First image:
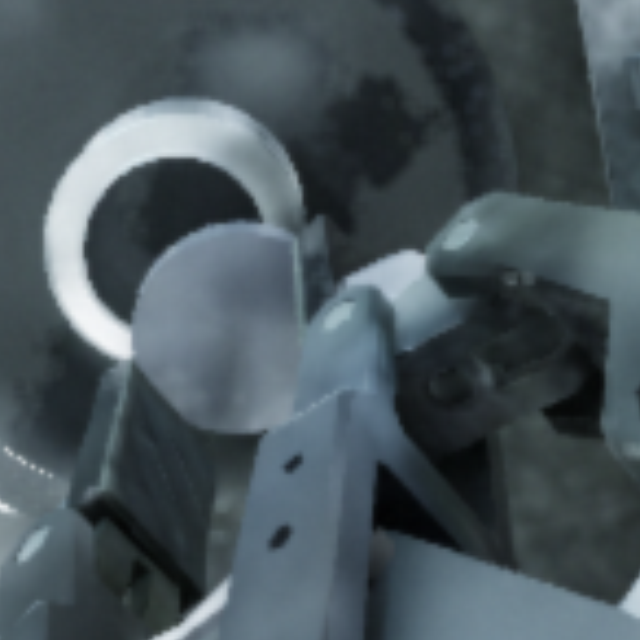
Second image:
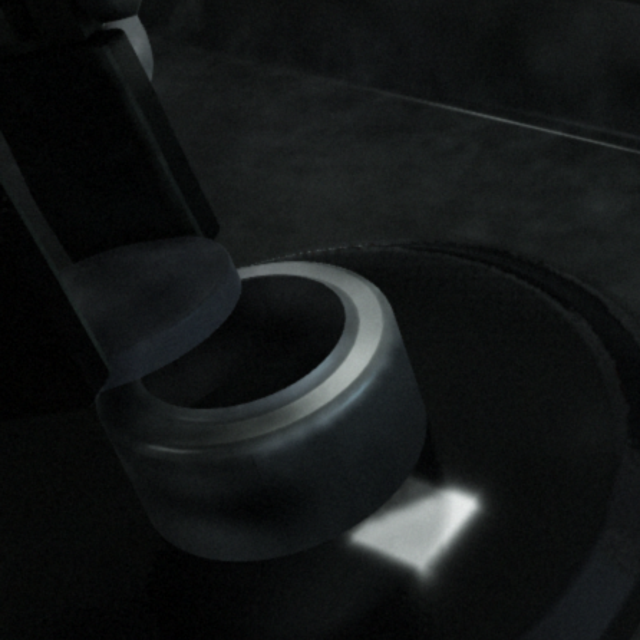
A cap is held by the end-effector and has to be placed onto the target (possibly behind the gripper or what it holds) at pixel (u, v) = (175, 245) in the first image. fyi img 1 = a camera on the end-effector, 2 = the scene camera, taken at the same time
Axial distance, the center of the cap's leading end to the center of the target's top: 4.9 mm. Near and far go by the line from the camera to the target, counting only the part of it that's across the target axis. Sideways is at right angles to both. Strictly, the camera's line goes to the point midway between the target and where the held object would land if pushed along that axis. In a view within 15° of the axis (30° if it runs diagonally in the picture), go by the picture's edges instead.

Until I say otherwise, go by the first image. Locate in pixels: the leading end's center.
(240, 320)
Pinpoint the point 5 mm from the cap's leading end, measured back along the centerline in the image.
(240, 333)
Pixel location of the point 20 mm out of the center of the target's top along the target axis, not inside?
(166, 272)
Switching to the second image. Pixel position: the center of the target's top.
(245, 338)
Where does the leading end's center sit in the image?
(126, 327)
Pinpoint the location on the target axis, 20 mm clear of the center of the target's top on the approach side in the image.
(205, 237)
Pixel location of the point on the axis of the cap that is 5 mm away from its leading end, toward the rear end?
(111, 300)
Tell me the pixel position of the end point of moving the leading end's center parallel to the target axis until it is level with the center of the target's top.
(137, 350)
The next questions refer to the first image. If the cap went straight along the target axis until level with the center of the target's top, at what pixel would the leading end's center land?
(240, 311)
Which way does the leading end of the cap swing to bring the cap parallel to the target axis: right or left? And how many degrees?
0 degrees
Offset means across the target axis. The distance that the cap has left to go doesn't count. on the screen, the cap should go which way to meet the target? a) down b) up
b
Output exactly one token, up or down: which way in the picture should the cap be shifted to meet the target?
up
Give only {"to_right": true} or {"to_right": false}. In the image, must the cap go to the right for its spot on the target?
{"to_right": false}
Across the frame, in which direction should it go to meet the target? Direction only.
left
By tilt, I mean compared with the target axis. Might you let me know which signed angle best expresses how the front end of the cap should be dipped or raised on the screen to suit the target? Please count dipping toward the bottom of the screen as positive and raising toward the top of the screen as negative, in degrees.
+10°
